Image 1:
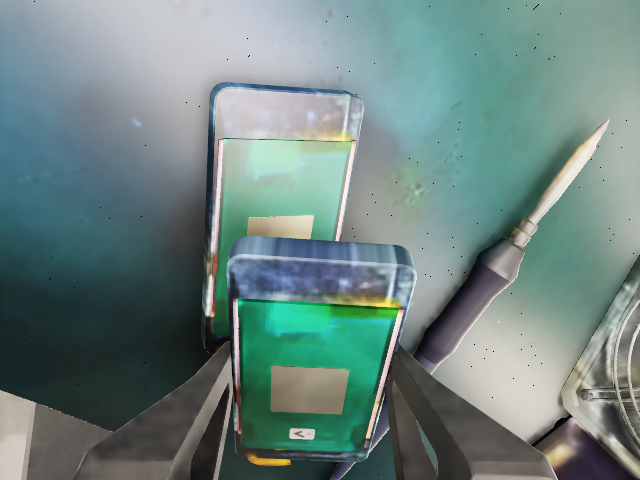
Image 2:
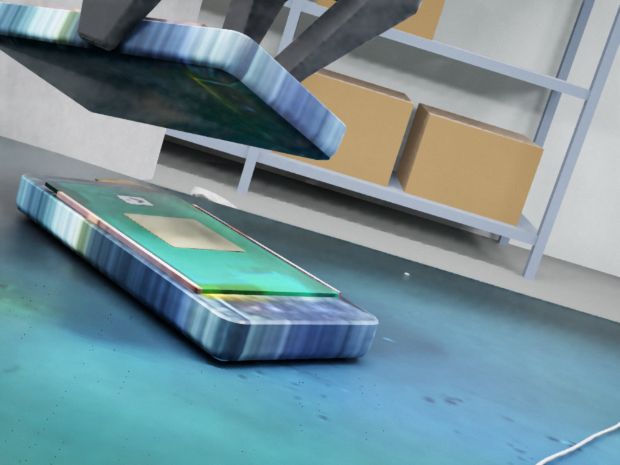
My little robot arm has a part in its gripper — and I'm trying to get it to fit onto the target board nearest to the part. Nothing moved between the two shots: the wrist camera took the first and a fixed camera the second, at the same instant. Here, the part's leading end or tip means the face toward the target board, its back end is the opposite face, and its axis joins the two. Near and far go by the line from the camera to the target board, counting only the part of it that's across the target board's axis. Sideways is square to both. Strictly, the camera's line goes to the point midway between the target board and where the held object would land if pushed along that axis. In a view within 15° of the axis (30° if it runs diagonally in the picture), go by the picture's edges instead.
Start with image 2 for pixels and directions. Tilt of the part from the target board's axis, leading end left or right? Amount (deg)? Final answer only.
9° left

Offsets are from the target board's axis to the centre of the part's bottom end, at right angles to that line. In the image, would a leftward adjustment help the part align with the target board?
No

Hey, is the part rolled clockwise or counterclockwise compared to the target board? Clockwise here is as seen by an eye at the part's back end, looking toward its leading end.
Counterclockwise

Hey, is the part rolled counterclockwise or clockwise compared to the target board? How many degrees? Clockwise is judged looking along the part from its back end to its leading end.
5° counterclockwise

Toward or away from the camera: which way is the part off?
Away from the camera

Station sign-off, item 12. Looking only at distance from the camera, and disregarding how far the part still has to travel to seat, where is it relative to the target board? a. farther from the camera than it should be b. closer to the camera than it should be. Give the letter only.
a

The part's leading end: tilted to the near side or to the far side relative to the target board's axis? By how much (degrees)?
22° to the near side

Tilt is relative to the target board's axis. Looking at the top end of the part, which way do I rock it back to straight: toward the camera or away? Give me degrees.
Toward the camera, 22°

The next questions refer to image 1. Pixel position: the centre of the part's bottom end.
[310, 353]

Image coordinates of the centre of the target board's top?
[280, 244]

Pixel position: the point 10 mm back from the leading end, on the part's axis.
[310, 375]

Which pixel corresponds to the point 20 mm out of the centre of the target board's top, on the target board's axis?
[297, 269]

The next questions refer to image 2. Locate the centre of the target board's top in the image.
[185, 233]

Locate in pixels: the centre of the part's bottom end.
[146, 98]

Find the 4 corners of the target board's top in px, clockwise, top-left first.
[36, 178], [176, 193], [344, 293], [198, 288]

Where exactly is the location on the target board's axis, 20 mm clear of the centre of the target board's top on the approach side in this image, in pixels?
[204, 168]

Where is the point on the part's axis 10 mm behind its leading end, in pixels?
[160, 69]

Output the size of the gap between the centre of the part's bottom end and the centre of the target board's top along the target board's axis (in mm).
31.8

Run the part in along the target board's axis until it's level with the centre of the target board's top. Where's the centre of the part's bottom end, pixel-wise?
[119, 198]

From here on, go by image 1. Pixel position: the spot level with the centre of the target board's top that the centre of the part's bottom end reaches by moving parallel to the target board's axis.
[283, 304]

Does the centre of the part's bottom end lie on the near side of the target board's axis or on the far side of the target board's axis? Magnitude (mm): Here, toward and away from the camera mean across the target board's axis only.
27.5 mm to the far side
